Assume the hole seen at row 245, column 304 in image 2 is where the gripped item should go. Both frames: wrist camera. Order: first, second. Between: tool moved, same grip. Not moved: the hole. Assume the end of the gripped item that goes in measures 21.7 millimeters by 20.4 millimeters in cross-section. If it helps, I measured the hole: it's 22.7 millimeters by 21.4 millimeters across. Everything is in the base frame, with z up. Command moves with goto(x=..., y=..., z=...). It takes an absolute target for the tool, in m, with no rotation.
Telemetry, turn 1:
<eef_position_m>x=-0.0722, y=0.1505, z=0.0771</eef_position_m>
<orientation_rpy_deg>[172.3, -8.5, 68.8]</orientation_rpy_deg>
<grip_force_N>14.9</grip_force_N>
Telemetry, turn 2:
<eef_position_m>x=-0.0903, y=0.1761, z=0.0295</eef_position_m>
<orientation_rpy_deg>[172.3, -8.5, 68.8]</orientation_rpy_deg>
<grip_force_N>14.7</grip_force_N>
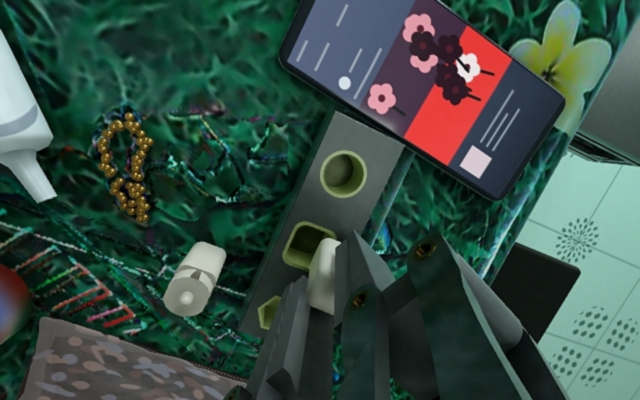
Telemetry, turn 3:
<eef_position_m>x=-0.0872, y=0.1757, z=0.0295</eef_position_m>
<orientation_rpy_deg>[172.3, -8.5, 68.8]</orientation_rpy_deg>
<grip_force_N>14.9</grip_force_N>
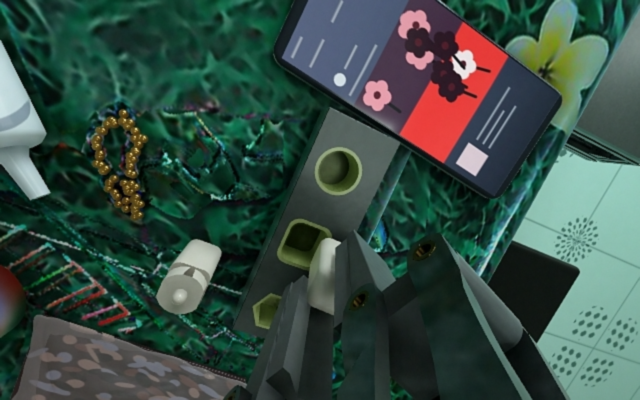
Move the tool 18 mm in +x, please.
goto(x=-0.0692, y=0.1757, z=0.0295)

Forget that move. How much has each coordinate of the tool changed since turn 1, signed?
x=-0.0150, y=0.0252, z=-0.0476
